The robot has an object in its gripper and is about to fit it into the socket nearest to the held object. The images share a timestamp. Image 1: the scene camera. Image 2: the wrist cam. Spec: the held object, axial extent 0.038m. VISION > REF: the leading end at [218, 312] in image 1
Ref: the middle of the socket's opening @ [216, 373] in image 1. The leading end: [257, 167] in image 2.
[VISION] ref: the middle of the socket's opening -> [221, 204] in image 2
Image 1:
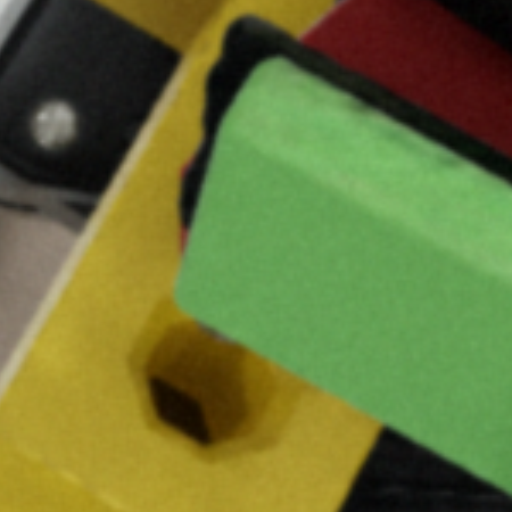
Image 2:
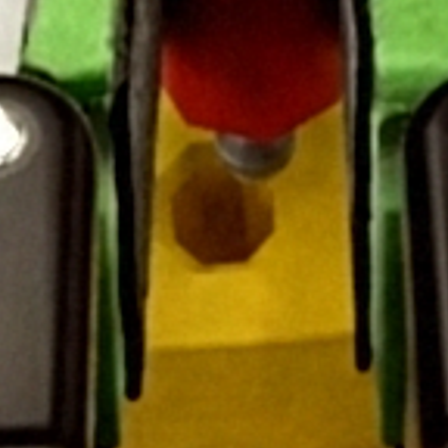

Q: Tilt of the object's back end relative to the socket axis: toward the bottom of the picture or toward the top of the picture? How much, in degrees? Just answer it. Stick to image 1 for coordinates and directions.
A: 0°
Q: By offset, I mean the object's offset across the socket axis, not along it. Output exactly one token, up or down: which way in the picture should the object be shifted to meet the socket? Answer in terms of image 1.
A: down
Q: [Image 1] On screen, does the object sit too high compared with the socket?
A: Yes
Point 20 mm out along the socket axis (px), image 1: [302, 287]
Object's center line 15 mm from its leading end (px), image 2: [252, 64]
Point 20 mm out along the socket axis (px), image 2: [208, 62]
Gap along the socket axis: 1.7 mm
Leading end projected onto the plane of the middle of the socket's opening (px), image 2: [257, 178]
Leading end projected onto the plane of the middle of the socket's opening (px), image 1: [211, 319]
